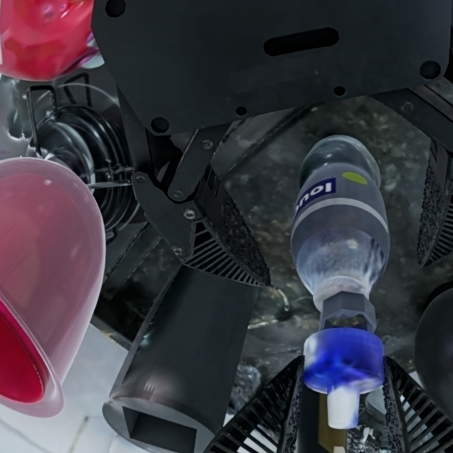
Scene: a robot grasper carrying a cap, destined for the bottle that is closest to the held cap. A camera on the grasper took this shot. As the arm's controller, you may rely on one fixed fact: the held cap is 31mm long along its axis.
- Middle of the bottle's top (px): (347, 330)
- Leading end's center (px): (343, 346)
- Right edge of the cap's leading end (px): (383, 345)
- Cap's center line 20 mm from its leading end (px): (343, 396)
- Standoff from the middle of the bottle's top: 14 mm
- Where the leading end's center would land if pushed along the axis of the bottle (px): (343, 320)
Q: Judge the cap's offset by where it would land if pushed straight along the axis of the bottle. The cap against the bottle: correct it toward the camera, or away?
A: away
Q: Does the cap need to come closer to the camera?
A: No.
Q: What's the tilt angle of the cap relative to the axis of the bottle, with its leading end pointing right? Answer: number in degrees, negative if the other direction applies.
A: 1.4
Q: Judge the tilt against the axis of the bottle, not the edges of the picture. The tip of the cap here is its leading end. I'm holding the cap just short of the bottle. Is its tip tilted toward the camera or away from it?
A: Toward the camera.
